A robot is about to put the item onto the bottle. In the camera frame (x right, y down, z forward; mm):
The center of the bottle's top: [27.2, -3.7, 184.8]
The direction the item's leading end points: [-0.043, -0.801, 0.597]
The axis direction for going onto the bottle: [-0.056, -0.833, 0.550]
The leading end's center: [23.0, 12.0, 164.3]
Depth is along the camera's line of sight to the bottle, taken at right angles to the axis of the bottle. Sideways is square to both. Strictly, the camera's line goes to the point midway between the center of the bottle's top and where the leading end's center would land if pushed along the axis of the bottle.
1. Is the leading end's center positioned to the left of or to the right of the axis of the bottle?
Left
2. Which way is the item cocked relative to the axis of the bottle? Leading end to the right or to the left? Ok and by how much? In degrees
0°
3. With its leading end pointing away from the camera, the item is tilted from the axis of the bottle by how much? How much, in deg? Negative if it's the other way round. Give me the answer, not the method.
+3
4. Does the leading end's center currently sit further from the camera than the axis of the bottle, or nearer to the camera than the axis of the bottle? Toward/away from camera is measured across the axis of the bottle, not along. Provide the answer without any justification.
Nearer
